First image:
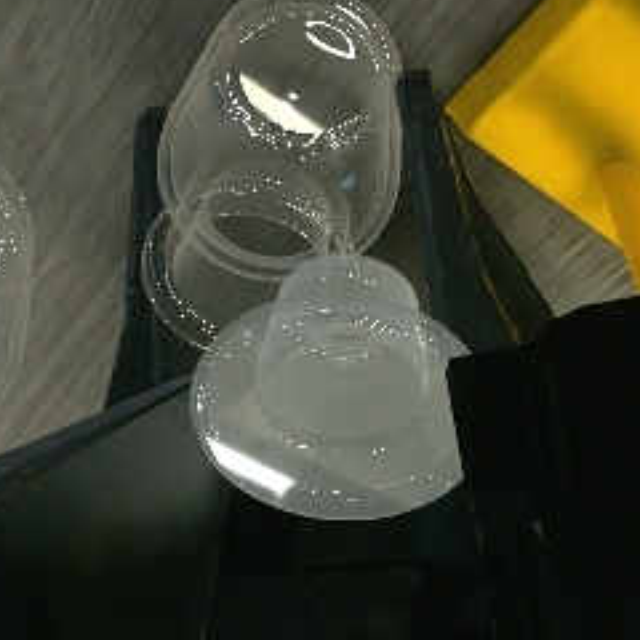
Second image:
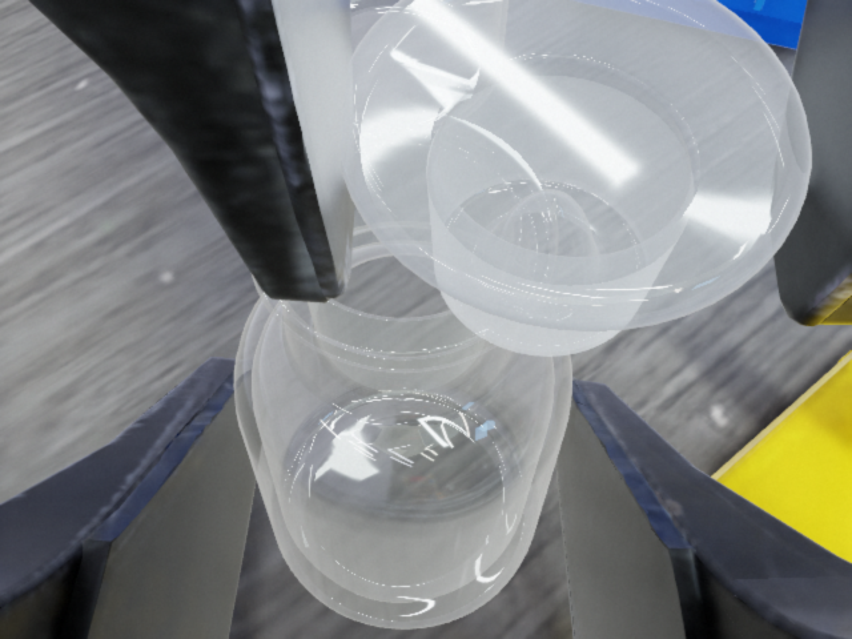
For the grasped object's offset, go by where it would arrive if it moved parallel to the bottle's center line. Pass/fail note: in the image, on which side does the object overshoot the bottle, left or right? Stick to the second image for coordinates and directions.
Right
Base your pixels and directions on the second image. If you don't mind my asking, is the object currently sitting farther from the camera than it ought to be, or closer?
closer
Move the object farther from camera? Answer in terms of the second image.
Yes
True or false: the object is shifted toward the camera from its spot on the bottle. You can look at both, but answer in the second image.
True
